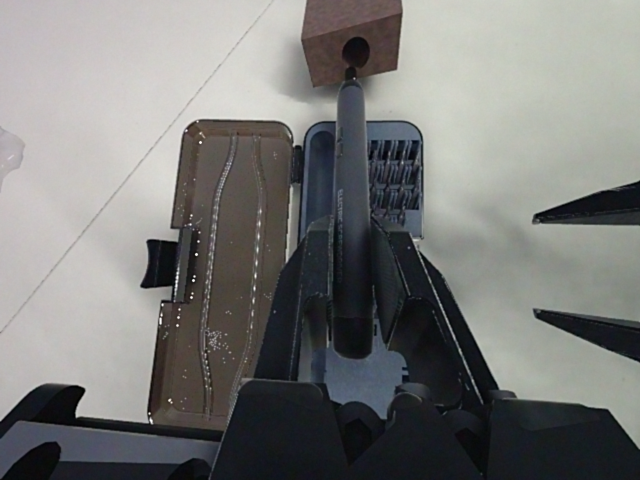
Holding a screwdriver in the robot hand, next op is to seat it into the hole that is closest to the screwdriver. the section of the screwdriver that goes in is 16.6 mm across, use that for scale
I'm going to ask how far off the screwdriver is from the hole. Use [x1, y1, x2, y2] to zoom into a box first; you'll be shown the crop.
[280, 10, 420, 150]
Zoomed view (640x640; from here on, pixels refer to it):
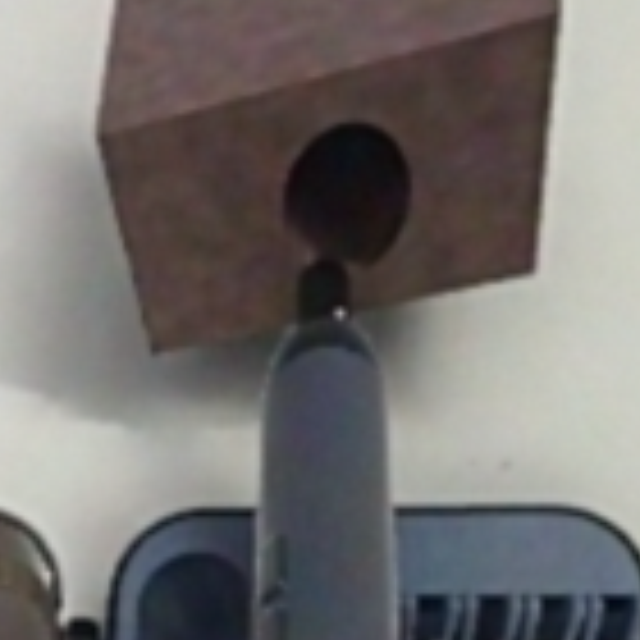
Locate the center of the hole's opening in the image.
[346, 204]
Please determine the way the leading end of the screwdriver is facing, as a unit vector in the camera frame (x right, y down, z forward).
[0.05, -0.94, 0.35]
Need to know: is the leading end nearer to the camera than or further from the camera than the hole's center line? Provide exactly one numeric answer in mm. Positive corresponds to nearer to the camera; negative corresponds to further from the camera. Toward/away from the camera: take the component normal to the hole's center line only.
-4.1
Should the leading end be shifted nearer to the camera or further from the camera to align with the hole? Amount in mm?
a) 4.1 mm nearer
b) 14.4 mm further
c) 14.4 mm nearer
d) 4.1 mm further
a
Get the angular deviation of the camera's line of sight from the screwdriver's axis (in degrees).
31
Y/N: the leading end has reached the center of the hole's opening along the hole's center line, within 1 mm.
No
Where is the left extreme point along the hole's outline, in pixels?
[280, 211]
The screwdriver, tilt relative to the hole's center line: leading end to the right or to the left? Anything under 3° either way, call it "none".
none
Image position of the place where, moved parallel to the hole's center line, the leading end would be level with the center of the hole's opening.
[323, 241]
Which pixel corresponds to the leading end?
[322, 287]
